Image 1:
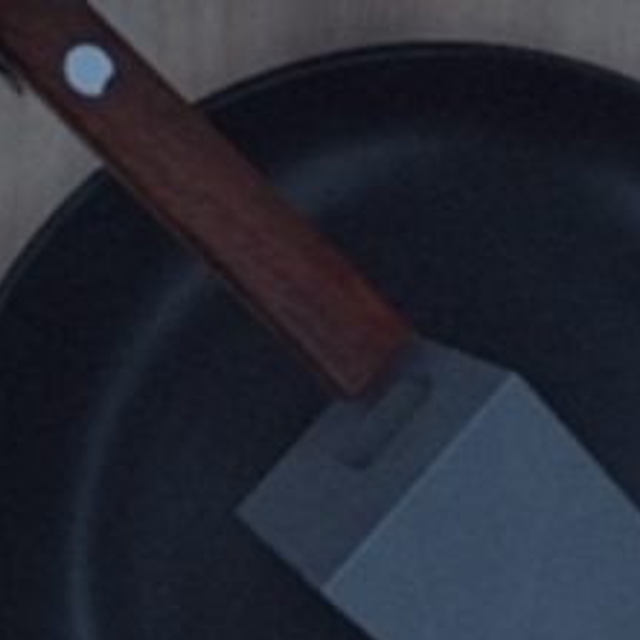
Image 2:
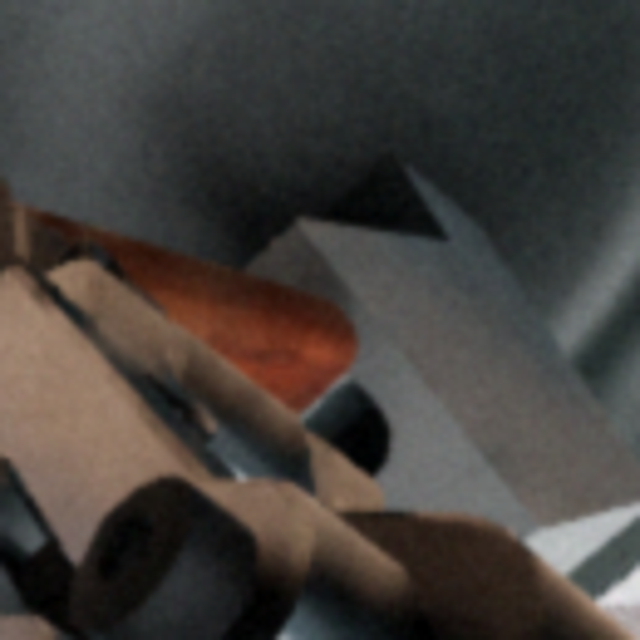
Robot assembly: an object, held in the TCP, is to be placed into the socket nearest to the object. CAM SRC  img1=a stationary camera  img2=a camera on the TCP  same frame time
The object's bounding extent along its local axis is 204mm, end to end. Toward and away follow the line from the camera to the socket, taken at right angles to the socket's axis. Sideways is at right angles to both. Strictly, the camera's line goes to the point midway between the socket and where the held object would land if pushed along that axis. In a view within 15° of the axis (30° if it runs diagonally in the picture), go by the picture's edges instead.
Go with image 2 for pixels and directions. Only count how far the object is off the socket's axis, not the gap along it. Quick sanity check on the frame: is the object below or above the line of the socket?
Above

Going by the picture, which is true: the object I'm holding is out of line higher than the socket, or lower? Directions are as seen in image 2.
higher

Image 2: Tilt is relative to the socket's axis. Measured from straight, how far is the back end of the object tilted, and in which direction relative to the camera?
5°, away from the camera

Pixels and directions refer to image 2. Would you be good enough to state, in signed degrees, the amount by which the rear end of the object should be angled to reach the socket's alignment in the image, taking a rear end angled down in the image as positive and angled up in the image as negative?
+7°

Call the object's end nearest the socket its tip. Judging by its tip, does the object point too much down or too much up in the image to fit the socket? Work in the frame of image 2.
down
